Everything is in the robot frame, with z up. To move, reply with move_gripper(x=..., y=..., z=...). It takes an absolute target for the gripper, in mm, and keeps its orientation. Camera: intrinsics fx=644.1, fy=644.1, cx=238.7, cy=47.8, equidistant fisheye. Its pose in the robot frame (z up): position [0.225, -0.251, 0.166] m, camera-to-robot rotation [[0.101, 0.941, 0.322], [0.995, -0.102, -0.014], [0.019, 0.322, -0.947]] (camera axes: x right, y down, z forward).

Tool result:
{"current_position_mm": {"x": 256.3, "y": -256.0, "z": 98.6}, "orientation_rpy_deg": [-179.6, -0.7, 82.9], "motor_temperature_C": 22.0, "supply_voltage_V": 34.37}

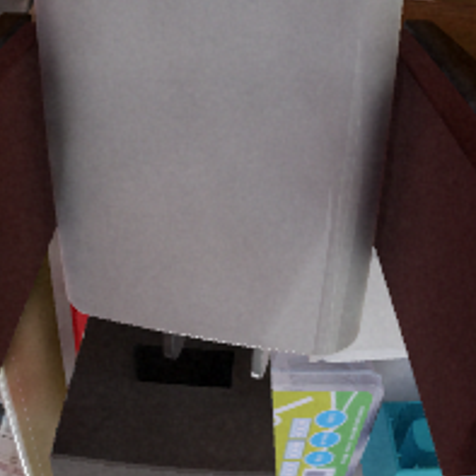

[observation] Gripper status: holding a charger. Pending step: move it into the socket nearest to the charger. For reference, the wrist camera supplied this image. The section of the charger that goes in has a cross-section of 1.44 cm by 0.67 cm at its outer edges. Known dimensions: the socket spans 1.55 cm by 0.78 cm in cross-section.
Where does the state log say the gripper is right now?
{"x": 256.3, "y": -256.0, "z": 98.6}
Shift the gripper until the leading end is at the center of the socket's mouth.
move_gripper(x=258.5, y=-261.6, z=96.6)
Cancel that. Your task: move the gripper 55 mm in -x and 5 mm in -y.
move_gripper(x=201.3, y=-261.0, z=98.6)
